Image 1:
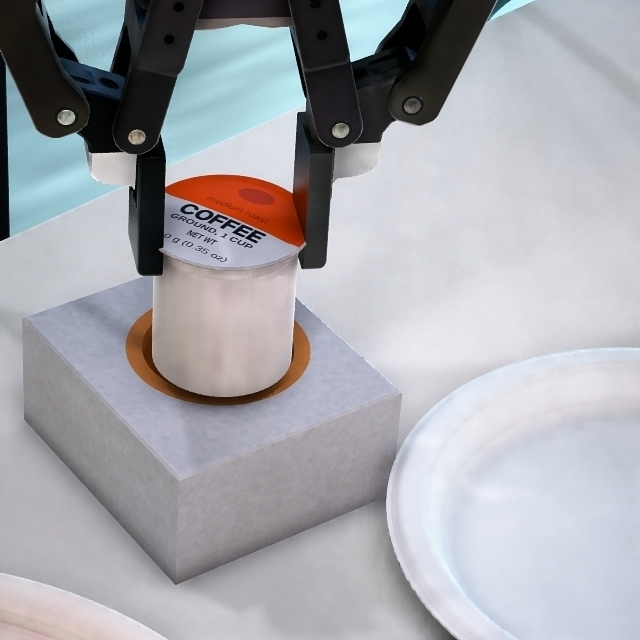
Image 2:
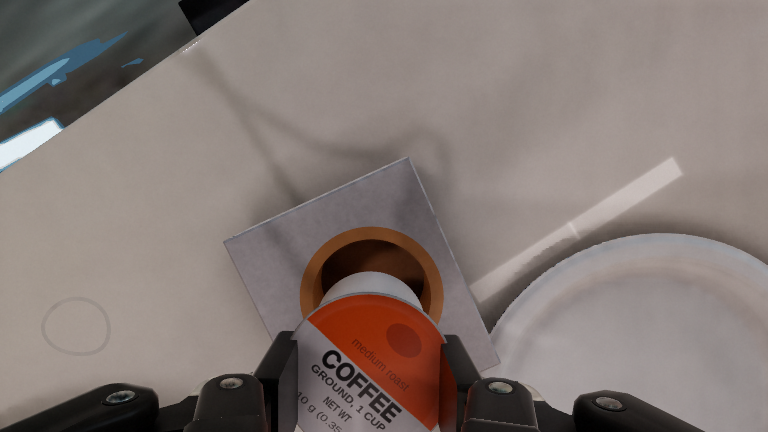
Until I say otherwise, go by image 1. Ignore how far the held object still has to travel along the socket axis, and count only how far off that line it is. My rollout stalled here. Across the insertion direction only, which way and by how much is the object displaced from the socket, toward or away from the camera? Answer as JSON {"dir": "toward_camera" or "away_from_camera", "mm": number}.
{"dir": "toward_camera", "mm": 8.5}
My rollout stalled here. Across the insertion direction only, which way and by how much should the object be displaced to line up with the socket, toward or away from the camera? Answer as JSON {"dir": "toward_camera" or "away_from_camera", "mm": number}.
{"dir": "away_from_camera", "mm": 8.5}
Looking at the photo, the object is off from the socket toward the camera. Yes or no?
Yes
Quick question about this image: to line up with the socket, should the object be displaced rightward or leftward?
It should be displaced leftward.
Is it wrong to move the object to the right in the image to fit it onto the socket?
Yes
